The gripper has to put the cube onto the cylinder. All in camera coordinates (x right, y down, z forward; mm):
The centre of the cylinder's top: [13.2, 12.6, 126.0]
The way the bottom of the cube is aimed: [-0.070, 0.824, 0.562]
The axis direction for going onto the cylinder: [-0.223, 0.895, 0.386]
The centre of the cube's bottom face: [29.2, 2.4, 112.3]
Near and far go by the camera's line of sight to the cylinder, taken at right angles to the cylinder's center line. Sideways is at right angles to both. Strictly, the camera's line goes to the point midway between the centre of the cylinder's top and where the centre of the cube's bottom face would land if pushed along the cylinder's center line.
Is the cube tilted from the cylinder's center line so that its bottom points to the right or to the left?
Right
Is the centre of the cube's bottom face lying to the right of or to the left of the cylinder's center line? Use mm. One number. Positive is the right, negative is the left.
14.2
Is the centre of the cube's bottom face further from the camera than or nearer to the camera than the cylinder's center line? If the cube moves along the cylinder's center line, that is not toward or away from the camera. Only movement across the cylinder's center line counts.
Nearer
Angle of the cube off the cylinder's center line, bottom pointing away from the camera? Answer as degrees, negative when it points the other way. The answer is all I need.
13
